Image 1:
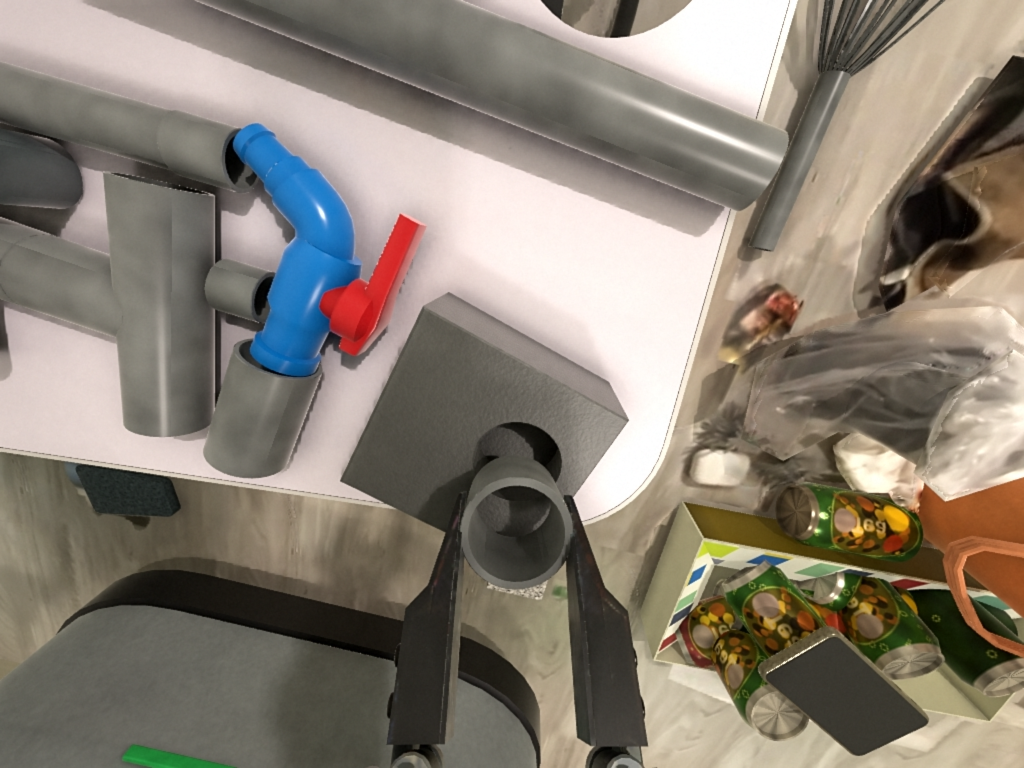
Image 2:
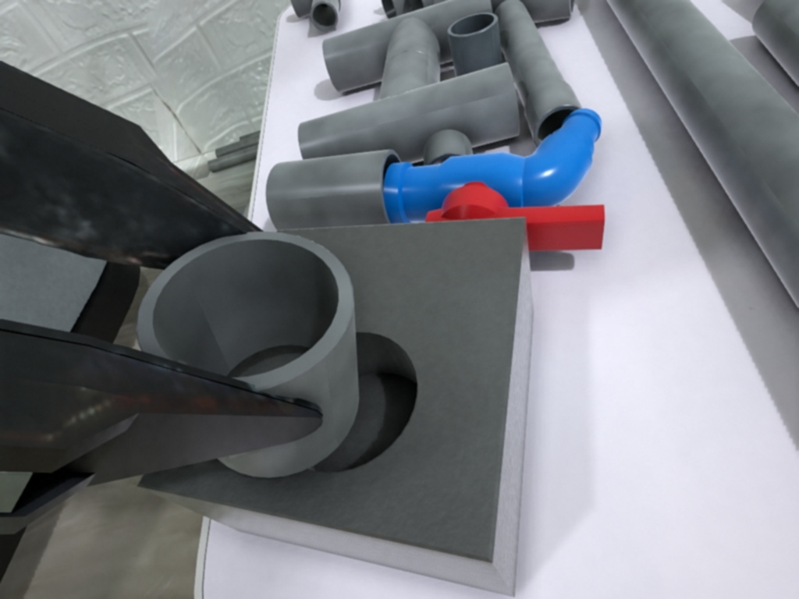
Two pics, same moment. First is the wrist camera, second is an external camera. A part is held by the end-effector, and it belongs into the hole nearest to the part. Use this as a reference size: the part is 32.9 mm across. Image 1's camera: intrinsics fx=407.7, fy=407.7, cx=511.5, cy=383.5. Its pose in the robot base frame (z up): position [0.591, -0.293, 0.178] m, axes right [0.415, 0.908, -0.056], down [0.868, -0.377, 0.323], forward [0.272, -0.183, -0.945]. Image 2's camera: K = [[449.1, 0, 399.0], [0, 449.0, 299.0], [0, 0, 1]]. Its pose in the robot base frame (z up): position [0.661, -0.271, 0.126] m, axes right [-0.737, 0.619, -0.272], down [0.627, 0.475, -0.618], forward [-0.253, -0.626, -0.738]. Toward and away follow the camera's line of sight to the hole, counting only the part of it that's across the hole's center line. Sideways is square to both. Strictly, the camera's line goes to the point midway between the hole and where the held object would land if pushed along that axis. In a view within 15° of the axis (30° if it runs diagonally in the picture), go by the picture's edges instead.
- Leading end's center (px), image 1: (513, 499)
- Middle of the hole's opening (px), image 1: (516, 463)
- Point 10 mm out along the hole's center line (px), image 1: (515, 477)
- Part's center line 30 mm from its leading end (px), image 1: (516, 529)
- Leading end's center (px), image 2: (281, 399)
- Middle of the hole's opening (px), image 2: (343, 395)
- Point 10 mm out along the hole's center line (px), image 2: (325, 372)
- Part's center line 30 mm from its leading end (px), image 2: (252, 311)
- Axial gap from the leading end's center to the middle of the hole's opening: 6 mm
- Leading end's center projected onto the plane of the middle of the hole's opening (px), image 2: (293, 411)
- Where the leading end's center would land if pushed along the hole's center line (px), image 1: (514, 490)
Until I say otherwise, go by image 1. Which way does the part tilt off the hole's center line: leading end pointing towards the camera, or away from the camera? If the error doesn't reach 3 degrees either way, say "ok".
Away
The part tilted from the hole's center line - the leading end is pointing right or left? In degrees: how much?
Left, 3 degrees
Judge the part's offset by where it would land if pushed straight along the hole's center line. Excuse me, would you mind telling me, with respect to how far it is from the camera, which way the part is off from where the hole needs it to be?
Too far from the camera
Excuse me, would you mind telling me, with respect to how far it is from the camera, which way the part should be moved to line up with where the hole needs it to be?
Nearer the camera
